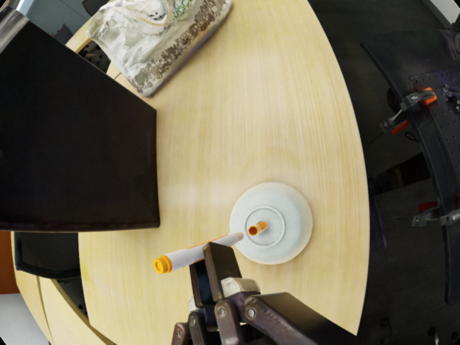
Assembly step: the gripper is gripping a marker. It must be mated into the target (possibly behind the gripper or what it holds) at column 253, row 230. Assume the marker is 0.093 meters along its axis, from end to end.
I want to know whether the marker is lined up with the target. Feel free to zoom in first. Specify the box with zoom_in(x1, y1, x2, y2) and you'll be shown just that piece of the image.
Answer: zoom_in(190, 180, 290, 280)
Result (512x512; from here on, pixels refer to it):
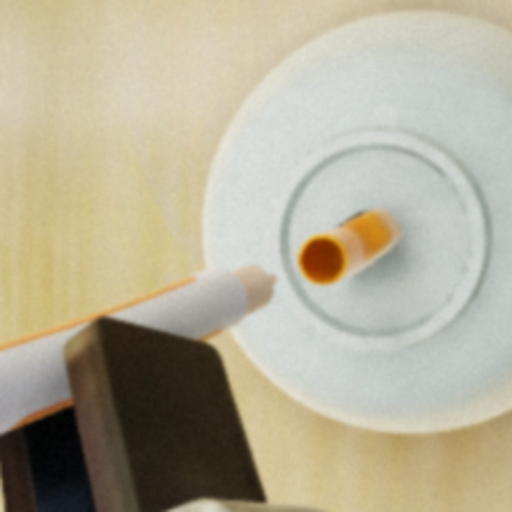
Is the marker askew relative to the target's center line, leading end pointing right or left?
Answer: right
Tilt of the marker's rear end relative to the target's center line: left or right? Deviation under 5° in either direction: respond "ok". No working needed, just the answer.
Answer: left
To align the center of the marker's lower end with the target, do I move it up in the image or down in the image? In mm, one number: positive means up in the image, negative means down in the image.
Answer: 0.7
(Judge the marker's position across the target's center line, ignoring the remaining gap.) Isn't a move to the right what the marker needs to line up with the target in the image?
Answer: Yes
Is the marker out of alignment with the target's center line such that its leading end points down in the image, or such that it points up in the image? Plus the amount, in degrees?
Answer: up, 6.5°
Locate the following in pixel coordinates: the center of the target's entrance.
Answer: [322, 259]
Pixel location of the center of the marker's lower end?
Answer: [273, 278]
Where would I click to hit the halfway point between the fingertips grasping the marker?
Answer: [99, 371]
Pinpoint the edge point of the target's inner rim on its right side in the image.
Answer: [344, 260]
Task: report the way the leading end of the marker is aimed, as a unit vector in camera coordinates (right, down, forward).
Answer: [0.53, 0.06, 0.85]
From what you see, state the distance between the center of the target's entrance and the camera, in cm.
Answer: 20.2 cm
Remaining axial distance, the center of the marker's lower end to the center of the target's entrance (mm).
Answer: Hard to tell when looking along the axis: probably 23 to 44 mm. A side view would settle it.
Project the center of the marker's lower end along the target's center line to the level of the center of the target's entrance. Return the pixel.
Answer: [312, 263]
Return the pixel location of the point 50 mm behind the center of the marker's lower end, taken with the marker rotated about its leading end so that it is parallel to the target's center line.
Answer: [163, 319]
